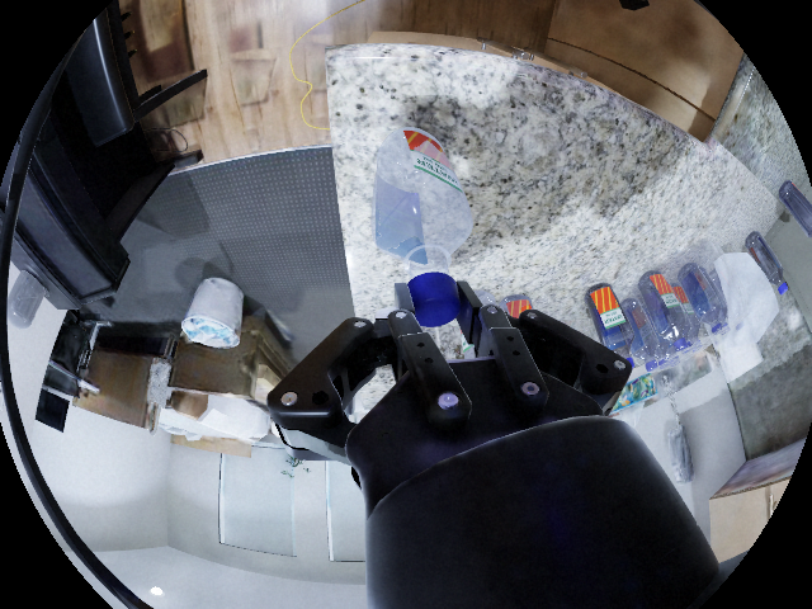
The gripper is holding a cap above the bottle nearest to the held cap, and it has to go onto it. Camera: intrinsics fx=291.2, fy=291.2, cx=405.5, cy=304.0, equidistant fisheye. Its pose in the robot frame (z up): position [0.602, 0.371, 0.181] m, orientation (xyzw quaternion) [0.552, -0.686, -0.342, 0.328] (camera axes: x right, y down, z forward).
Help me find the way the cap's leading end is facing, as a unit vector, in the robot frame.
[-0.06, 0.02, -1.00]
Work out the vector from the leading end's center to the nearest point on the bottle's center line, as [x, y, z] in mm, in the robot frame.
[-2.0, -0.2, 0.0]
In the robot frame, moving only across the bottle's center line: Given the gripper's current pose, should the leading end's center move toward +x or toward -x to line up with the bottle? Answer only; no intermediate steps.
-x
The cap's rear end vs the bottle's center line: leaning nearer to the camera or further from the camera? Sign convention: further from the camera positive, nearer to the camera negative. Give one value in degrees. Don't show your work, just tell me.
-4
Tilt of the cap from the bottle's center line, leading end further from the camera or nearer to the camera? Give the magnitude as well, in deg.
4° further
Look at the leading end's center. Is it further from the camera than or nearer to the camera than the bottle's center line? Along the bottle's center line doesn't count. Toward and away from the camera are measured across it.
nearer
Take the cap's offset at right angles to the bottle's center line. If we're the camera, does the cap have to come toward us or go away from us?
away from us
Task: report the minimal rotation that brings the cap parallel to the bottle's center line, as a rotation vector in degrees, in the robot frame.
[-1, -4, 0]
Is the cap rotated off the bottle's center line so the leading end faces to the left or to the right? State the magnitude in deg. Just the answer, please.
1° left
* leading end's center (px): [430, 289]
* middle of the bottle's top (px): [429, 280]
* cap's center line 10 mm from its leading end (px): [433, 302]
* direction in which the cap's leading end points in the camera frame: [-0.08, -0.79, 0.60]
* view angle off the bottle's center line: 52°
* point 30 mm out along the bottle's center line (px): [436, 322]
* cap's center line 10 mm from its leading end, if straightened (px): [432, 303]
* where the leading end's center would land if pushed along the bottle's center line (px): [429, 278]
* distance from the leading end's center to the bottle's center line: 2.0 mm
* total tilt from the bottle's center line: 4°
